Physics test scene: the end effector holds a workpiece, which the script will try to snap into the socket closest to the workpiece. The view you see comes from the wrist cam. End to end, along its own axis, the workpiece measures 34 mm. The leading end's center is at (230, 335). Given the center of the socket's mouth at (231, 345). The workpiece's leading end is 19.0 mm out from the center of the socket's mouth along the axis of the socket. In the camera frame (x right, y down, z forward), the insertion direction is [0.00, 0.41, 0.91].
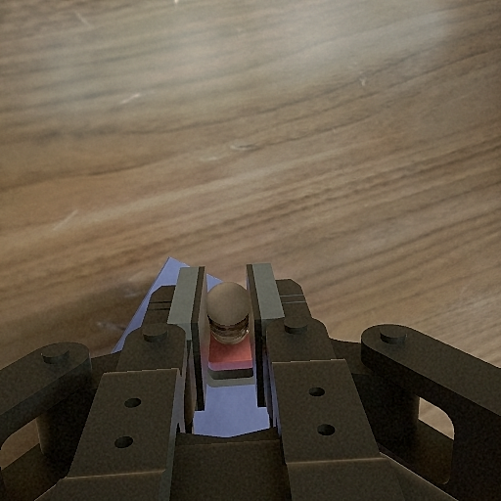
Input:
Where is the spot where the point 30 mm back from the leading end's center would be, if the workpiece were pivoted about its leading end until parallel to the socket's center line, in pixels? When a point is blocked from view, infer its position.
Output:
(226, 304)
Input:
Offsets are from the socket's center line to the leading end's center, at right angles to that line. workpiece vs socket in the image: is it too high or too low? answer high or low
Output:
low
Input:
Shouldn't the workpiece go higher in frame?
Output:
Yes
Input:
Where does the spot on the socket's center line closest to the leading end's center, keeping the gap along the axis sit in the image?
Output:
(229, 329)
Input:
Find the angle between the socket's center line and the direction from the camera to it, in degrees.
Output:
15.0°
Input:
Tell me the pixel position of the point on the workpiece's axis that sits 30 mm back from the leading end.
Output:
(228, 306)
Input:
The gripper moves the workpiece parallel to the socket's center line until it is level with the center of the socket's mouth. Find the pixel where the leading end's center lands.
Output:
(232, 350)
